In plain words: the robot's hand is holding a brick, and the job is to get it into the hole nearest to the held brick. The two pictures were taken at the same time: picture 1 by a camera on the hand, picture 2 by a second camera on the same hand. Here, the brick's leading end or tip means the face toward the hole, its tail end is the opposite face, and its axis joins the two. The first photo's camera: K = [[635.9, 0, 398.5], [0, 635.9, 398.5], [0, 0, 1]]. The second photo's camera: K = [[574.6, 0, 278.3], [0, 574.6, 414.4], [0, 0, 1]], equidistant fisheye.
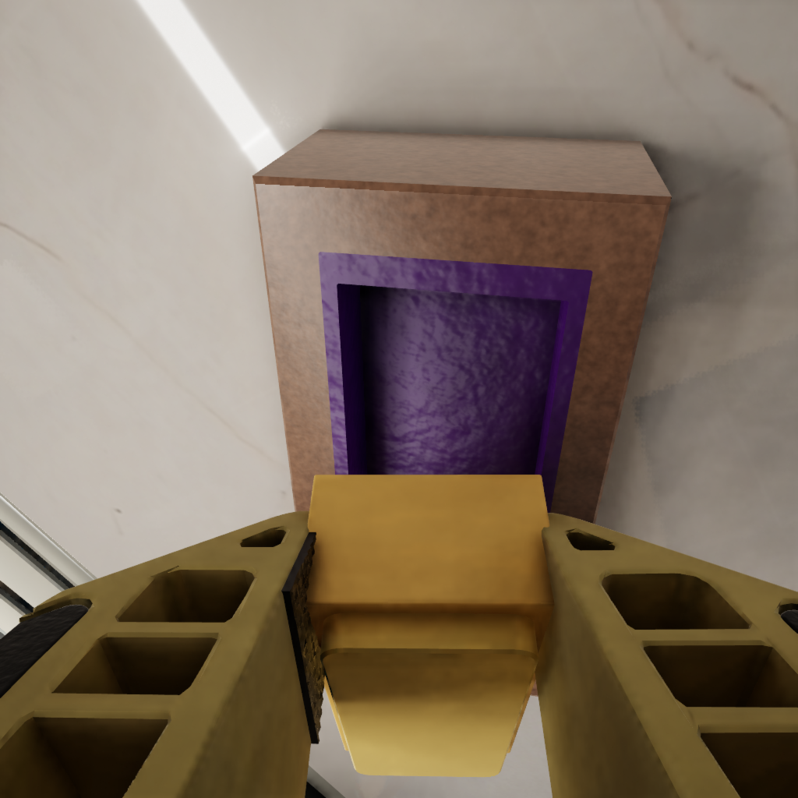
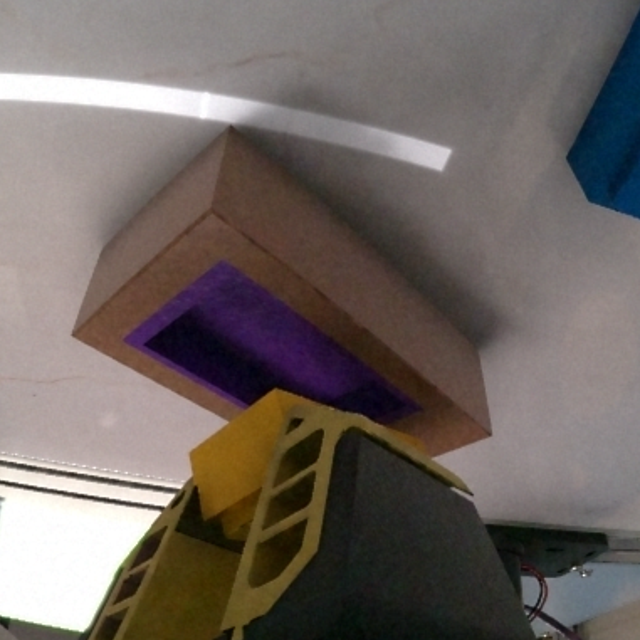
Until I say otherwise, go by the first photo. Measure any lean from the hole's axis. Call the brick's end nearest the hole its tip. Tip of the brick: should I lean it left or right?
Right.
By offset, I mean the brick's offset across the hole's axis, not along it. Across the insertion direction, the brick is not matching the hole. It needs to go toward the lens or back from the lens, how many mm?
Toward the lens, 14.5 mm.
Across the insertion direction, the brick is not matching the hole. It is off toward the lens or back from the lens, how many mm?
Back from the lens, 14.5 mm.
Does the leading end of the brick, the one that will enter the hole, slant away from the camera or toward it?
toward
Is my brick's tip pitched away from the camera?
No.
